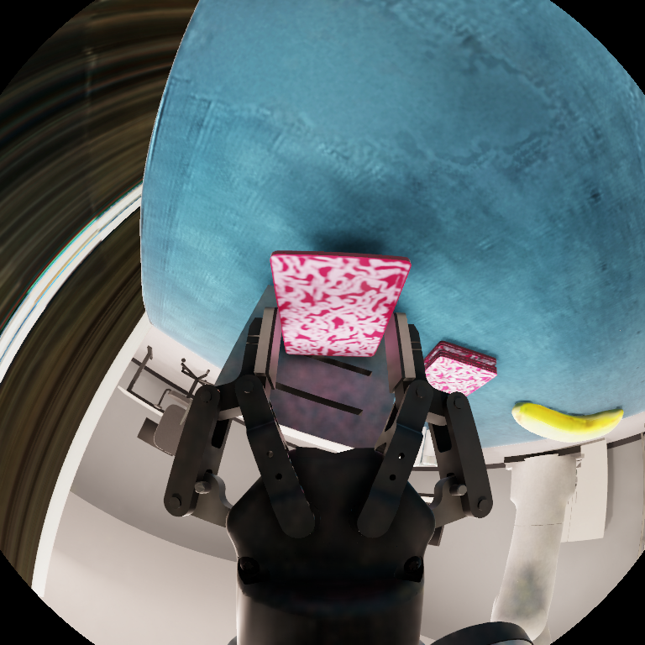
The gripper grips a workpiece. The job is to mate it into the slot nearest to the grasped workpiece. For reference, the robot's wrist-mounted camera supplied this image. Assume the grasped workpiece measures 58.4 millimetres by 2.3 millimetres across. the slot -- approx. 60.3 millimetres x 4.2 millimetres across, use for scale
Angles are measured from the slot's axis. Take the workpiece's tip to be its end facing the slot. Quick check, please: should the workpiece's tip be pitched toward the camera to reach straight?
Yes
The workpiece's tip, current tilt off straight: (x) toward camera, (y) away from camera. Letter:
y
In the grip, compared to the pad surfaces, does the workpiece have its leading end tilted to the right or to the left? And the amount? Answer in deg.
0 degrees
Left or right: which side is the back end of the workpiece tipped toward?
Left
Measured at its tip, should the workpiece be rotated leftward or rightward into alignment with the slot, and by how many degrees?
Leftward, 4°
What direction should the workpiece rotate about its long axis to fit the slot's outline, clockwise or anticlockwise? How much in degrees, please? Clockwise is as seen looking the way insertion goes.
clockwise, 16 degrees
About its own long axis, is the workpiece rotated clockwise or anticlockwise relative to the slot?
anticlockwise
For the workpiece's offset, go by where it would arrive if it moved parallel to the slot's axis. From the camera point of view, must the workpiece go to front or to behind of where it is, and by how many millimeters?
To front, 2.7 mm
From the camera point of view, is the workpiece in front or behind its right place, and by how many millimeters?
Behind, 2.7 mm
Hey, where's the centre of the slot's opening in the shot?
(329, 360)
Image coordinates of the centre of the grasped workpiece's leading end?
(330, 354)
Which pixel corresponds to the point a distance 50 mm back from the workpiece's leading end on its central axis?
(335, 310)
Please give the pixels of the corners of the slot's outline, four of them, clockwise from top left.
(288, 344), (372, 371), (371, 376), (286, 349)
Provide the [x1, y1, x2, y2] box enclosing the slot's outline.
[286, 344, 372, 376]
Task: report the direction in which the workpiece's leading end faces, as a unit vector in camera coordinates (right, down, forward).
[-0.03, 0.54, 0.84]
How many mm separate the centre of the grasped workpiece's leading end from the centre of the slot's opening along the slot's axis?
4.6 mm
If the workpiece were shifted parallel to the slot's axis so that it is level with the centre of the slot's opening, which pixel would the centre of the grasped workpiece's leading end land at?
(329, 357)
